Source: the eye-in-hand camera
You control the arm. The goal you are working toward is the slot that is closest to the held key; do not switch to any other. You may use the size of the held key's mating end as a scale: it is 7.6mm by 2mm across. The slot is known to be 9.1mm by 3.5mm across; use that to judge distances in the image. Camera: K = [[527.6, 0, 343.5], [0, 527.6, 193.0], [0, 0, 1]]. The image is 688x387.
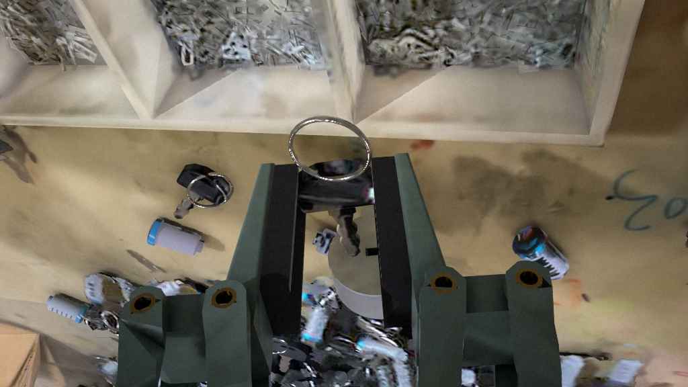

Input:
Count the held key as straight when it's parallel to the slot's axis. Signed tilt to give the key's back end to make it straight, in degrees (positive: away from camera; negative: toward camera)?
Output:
+6°

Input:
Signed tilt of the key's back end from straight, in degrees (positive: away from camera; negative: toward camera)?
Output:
-6°

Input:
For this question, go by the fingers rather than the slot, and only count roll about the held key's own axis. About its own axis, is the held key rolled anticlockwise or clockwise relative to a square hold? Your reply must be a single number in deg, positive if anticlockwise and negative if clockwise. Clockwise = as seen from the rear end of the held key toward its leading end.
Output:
1

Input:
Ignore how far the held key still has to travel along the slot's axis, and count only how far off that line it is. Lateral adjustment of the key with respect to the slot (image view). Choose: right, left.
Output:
Right

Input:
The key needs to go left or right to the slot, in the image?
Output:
Right

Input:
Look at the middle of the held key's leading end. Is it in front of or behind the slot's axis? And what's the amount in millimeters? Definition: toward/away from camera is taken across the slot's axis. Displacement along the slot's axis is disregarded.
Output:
in front, 8 mm

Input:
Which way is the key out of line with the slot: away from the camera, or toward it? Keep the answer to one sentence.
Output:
It is out of line toward the camera.
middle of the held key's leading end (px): (354, 254)
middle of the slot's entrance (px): (378, 251)
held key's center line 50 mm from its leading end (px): (333, 176)
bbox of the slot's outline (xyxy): [367, 246, 389, 255]
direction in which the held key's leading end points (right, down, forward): [0.15, 0.58, 0.80]
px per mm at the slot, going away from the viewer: 1.9

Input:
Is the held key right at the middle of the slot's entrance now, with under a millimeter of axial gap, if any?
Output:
no
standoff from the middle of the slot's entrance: 12 mm
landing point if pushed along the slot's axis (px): (358, 271)
